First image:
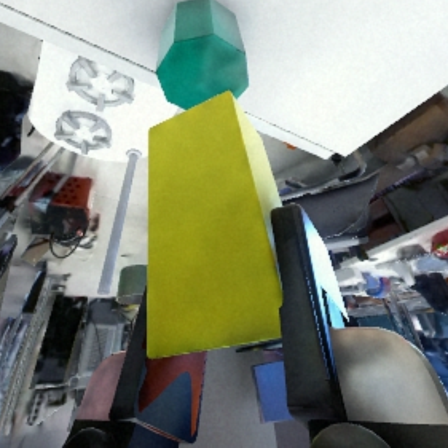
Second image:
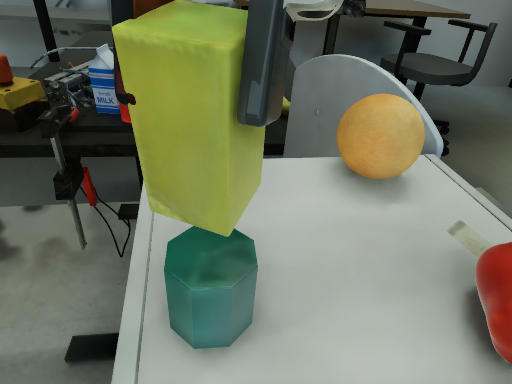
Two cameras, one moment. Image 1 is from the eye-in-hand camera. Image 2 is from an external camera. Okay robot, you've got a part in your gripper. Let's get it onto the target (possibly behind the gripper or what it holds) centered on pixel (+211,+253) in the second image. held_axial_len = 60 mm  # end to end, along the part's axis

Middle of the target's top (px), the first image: (204,80)
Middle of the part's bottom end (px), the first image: (208,133)
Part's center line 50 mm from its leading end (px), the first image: (234,293)
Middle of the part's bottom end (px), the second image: (208,197)
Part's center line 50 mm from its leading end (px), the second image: (201,59)
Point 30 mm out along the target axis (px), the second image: (211,193)
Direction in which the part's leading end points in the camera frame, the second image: [-0.05, 0.74, 0.67]
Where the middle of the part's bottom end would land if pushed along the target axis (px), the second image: (208,255)
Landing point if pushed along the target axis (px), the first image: (205,83)
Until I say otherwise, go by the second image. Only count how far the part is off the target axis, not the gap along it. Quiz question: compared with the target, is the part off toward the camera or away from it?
Toward it
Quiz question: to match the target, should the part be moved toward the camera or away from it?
Away from it
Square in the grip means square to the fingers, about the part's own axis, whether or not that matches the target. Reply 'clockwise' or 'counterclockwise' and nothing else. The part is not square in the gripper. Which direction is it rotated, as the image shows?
clockwise
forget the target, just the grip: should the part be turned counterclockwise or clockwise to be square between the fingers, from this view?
counterclockwise
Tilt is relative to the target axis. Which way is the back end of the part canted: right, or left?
It's canted left.
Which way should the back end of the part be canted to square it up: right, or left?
It should be canted right.
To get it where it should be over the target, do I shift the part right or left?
right
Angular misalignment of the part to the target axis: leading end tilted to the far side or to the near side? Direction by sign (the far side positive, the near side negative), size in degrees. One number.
7
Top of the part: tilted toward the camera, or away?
Toward
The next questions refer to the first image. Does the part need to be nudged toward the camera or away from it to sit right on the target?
Toward it
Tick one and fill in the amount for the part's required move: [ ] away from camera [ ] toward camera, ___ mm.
Toward camera, 1.8 mm
